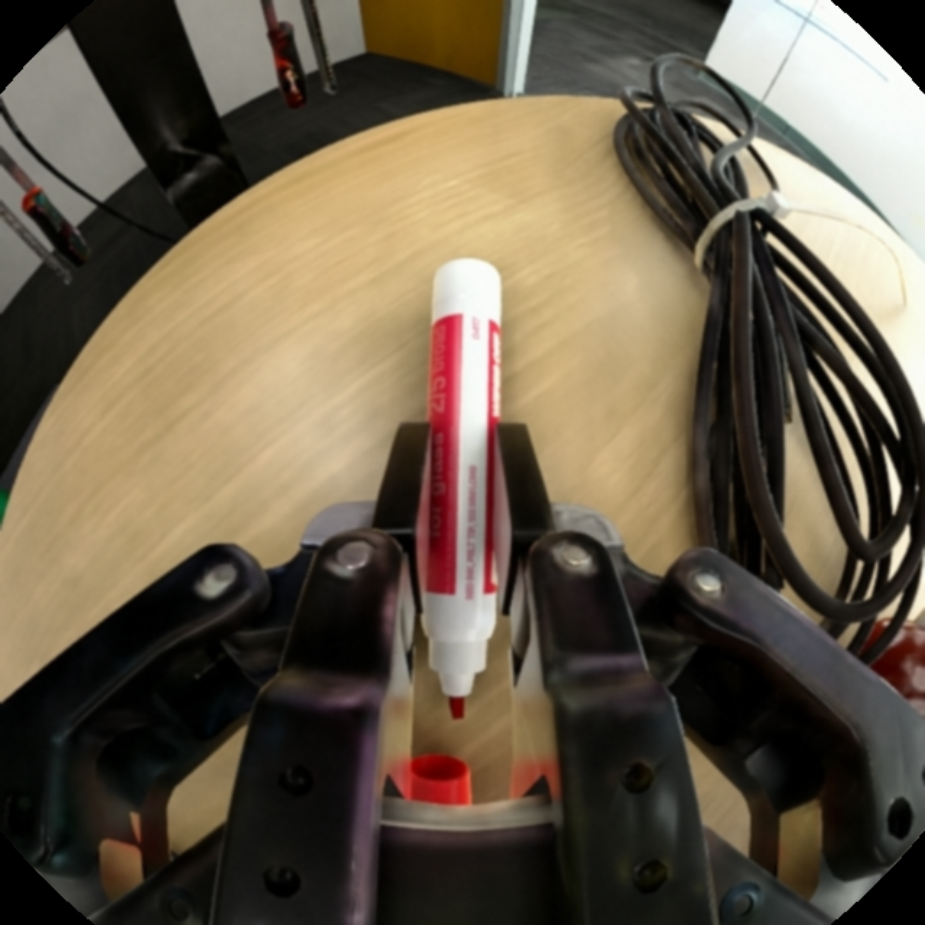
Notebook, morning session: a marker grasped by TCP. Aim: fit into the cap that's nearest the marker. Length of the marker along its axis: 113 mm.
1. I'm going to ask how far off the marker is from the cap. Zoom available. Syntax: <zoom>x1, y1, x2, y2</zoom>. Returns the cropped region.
<zoom>270, 580, 560, 870</zoom>
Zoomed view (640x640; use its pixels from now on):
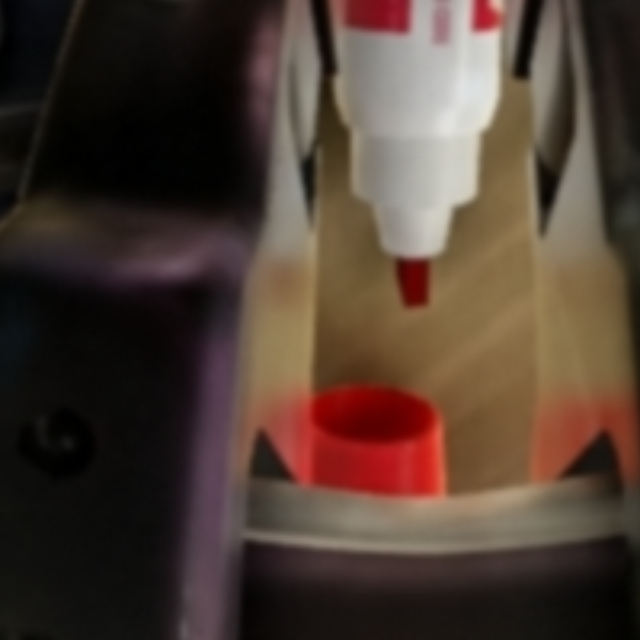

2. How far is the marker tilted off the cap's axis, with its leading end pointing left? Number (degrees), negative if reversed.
0

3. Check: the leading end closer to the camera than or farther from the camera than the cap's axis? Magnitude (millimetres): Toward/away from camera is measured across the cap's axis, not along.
Closer, 1.8 mm

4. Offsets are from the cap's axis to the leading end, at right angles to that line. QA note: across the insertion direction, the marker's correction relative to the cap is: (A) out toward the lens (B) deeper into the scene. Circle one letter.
B

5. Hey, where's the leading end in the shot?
(413, 303)

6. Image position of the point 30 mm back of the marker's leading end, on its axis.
(420, 35)

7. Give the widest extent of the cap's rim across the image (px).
125 px

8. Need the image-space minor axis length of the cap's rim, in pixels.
55 px

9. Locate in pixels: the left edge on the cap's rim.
(307, 411)

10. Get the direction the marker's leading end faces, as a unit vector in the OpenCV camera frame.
[-0.02, 0.98, -0.20]

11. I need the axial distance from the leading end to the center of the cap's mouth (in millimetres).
15.5 mm

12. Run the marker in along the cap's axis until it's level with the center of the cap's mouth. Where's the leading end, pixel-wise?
(410, 422)

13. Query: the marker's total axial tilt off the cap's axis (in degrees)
3°
